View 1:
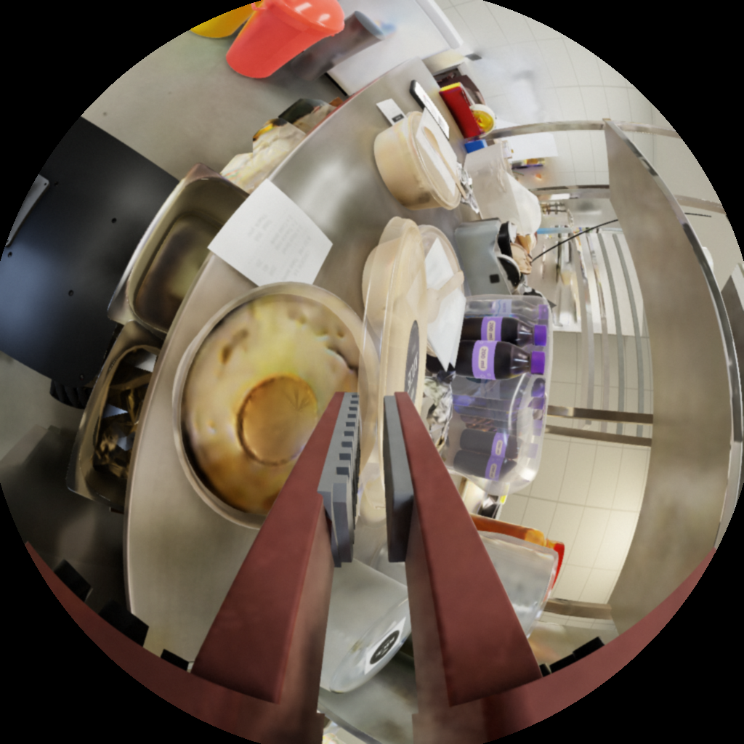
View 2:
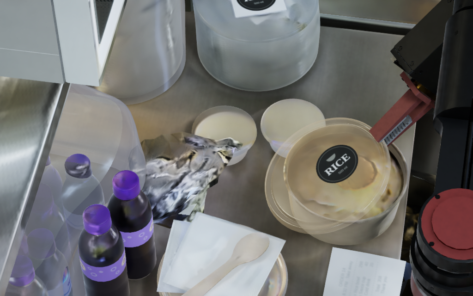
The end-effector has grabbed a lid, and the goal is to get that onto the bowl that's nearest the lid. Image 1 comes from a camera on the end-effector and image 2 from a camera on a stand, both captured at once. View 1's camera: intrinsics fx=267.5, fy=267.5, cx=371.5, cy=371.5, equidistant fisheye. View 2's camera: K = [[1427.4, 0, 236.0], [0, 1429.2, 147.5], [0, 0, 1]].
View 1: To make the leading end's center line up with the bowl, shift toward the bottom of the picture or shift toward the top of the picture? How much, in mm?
down, 35.3 mm

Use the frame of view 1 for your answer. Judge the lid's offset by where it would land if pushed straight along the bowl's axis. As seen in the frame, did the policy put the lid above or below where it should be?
Above

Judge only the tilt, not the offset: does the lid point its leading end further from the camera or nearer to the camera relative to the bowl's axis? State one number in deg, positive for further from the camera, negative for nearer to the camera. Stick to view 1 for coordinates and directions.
-23

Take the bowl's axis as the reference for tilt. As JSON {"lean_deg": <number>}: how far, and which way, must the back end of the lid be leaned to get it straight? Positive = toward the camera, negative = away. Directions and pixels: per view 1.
{"lean_deg": 23}

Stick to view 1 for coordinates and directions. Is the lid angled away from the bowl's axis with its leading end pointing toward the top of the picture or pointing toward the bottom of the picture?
down

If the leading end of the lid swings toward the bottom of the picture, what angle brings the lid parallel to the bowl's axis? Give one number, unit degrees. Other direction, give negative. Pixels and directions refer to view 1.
-3

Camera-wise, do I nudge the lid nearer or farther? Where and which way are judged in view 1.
nearer

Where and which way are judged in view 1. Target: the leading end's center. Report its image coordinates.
(403, 364)

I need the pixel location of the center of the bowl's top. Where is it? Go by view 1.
(306, 414)

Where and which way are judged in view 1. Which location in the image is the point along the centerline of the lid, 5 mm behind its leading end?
(412, 364)

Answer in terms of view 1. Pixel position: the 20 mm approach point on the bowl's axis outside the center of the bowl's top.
(330, 421)

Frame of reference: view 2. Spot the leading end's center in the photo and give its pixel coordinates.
(327, 175)

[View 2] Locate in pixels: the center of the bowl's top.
(345, 171)

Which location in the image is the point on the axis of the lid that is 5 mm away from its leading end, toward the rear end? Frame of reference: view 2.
(325, 173)

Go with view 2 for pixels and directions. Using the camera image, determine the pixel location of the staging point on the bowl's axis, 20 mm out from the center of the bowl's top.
(346, 161)

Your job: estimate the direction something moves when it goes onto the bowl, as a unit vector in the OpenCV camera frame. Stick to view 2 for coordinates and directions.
[0.01, 0.62, 0.78]

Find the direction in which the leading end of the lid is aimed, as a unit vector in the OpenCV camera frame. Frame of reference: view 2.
[0.39, 0.52, 0.76]

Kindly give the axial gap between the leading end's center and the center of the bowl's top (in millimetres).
40.9 mm

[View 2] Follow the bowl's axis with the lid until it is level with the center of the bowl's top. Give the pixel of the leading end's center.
(325, 197)

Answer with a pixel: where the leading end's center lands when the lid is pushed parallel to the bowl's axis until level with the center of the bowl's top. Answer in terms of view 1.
(348, 360)

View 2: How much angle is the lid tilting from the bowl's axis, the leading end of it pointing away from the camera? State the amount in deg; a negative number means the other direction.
+6

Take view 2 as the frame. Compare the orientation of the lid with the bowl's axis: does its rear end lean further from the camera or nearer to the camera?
nearer
